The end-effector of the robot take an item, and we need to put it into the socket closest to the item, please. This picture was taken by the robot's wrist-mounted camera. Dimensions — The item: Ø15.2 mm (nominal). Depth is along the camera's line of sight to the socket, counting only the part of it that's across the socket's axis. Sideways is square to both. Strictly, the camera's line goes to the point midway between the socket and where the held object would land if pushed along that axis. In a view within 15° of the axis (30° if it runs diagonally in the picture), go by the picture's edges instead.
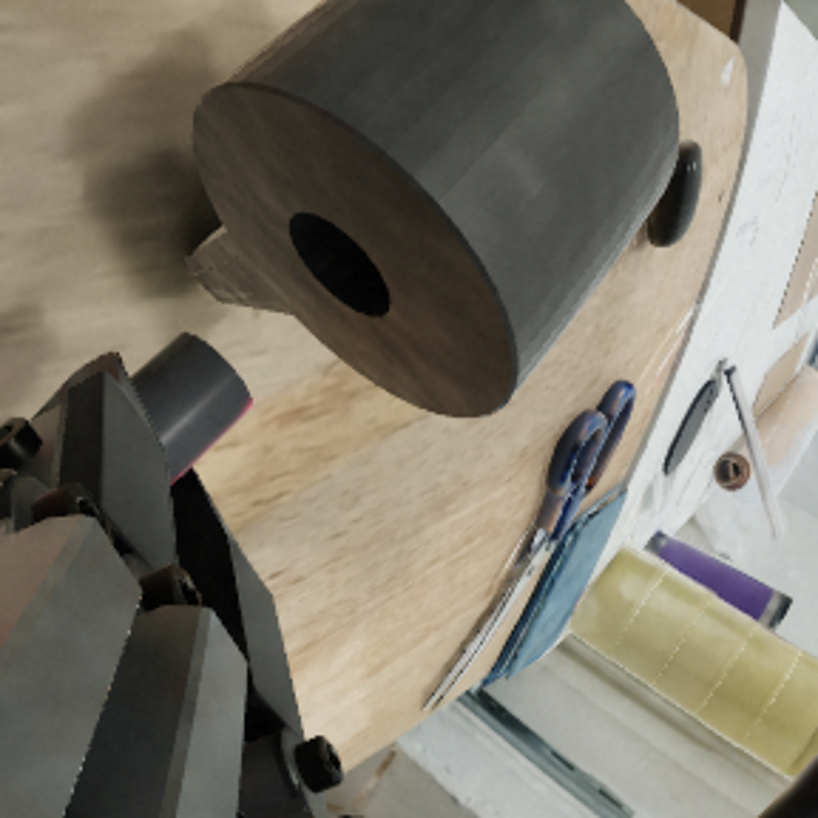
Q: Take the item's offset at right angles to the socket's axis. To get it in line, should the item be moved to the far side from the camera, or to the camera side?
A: To the camera side, 3.5 mm.
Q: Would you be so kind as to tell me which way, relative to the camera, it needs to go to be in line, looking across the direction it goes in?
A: Toward the camera
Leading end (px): (214, 371)
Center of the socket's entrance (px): (338, 265)
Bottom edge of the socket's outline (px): (385, 315)
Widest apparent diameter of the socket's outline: 136 px
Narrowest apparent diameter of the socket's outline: 54 px
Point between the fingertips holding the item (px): (133, 393)
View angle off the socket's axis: 67°
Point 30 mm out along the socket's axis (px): (193, 402)
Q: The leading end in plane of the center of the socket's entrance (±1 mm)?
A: No
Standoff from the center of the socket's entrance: 24.1 mm
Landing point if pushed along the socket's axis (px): (326, 266)
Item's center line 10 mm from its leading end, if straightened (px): (163, 417)
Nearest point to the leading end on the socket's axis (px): (223, 374)
